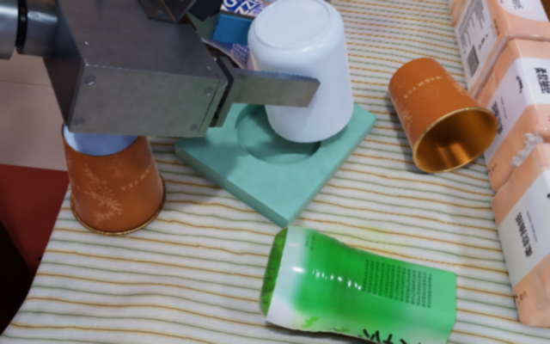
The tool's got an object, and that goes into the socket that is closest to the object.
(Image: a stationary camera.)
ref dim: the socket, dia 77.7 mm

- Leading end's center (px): (310, 109)
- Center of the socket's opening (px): (279, 129)
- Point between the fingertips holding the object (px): (285, 61)
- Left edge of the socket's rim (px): (235, 121)
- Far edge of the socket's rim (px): (285, 97)
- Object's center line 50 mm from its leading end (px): (302, 67)
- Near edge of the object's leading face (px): (305, 143)
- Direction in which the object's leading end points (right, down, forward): [0.19, 0.58, 0.79]
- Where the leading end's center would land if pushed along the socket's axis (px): (308, 117)
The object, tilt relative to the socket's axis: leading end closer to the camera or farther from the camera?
Farther
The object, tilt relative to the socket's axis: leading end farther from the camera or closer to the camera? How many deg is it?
Farther, 3°
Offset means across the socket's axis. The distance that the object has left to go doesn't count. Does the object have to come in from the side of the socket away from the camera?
Yes
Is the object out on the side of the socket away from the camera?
Yes
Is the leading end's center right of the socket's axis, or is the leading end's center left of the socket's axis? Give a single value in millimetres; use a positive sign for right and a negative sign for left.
23.5
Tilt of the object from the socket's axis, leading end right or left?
Right
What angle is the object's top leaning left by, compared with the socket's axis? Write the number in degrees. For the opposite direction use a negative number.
16
